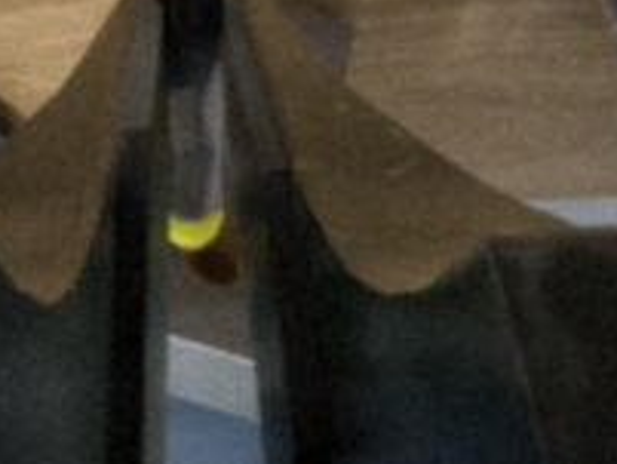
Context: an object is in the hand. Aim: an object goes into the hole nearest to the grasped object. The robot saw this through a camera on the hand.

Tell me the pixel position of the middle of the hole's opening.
[218, 250]
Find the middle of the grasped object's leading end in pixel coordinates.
[190, 221]
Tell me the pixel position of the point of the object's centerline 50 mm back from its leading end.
[189, 72]
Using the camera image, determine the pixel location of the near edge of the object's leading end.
[181, 248]
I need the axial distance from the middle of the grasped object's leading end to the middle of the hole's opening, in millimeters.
8.3 mm
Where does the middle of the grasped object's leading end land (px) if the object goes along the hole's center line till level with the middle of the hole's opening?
[184, 240]
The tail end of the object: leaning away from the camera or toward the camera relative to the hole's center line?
Toward
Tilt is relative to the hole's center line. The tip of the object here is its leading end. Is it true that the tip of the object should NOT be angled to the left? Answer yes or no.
no
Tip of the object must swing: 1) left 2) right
1
